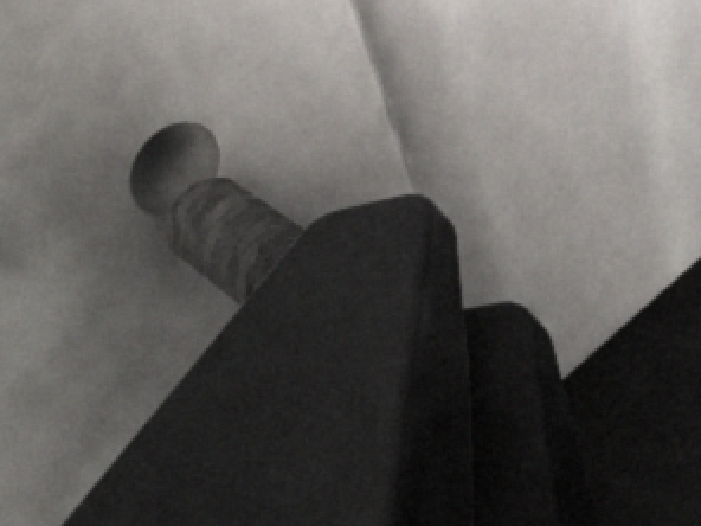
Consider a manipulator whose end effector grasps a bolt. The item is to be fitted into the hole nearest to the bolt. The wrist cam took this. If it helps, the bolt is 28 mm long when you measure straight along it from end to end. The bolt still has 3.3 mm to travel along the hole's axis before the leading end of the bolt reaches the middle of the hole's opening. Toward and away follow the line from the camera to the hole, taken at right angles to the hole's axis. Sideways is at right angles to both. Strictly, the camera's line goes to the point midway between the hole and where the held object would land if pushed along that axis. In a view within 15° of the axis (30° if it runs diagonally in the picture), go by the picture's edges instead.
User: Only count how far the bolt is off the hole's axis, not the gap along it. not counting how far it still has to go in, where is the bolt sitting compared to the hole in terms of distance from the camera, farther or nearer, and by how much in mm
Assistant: farther, 3.3 mm
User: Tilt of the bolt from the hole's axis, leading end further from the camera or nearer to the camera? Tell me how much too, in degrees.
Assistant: Nearer, 0.8°
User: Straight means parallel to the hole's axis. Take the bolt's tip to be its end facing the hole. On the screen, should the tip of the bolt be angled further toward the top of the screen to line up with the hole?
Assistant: Yes
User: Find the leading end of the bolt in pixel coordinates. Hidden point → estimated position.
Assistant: (204, 217)
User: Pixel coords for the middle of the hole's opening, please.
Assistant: (176, 170)
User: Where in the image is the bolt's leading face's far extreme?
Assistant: (230, 238)
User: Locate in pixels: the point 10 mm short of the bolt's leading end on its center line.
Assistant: (266, 262)
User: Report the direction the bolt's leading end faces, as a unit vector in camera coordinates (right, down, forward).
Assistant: [-0.63, -0.23, 0.74]
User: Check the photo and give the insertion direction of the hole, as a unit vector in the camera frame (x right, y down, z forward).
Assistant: [-0.60, -0.26, 0.76]
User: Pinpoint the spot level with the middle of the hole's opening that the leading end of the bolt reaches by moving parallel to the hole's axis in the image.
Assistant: (186, 202)
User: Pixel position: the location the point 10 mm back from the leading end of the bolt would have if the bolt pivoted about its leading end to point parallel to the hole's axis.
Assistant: (262, 266)
